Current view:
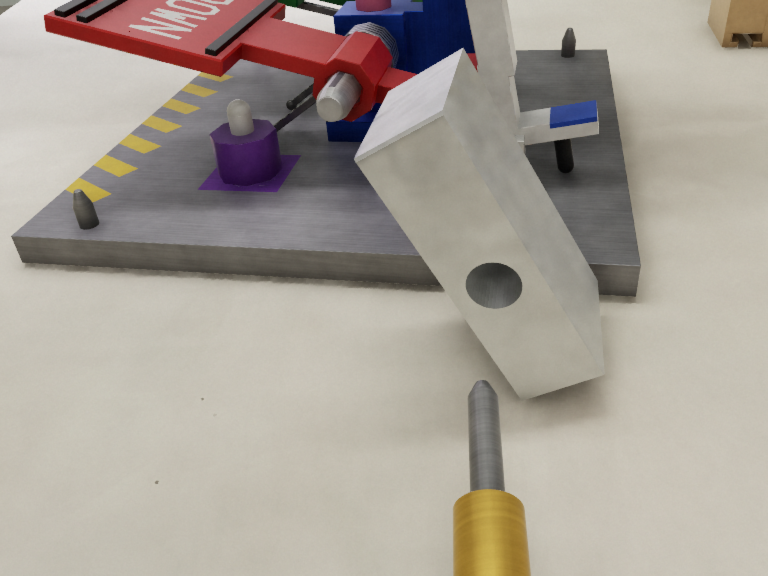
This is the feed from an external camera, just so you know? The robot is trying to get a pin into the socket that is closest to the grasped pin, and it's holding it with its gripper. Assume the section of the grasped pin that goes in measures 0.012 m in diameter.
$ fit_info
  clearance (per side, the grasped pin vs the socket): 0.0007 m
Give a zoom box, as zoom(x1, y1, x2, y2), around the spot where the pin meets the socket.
zoom(320, 180, 710, 570)
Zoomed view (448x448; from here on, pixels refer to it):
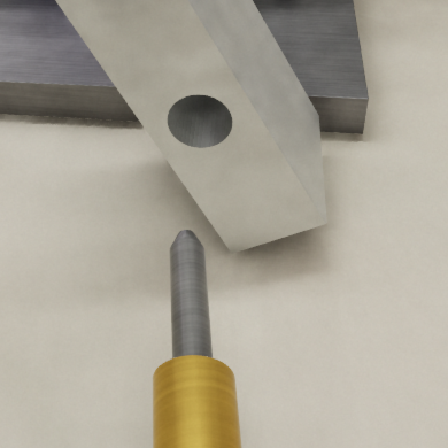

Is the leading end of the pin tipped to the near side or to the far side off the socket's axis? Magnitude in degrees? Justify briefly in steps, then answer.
If it were straight, the pin would be seen about 43° from end-on
It's seen about 46° from end-on
Its rear end leans 46 - 43 = 3° to the far side, so its leading end points to the near side
So: Near side, 3°

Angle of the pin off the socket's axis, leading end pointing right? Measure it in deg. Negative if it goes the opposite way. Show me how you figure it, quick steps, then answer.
Leading end at (186, 234)
30 mm back along its center line: (193, 383)
If it were straight, that would be at (168, 375)
The difference has a component of 25.6 px right
At about 6.98 px/mm, that's 25.6 / 6.98 = 3.7 mm
Its rear end leans asin(3.7 / 30) = 7° that way, so its leading end points left
So: -7

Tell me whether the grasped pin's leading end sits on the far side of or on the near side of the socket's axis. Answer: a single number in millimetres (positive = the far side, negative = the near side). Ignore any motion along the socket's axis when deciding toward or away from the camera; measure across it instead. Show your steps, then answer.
Leading end at (186, 234), socket at (199, 121)
Gap along the axis ≈ 34.1 mm
Pushed straight in, it lands at (200, 121)
Its miss has a component of 0.2 px to the near side
Scale that way ≈ 3.95 px/mm
Offset = 0.2 / 3.95 = 0.1 mm
So: -0.1
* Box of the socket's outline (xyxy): [167, 94, 232, 147]
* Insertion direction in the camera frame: [0.19, -0.58, 0.79]
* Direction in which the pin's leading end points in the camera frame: [0.07, -0.62, 0.79]
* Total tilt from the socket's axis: 7°
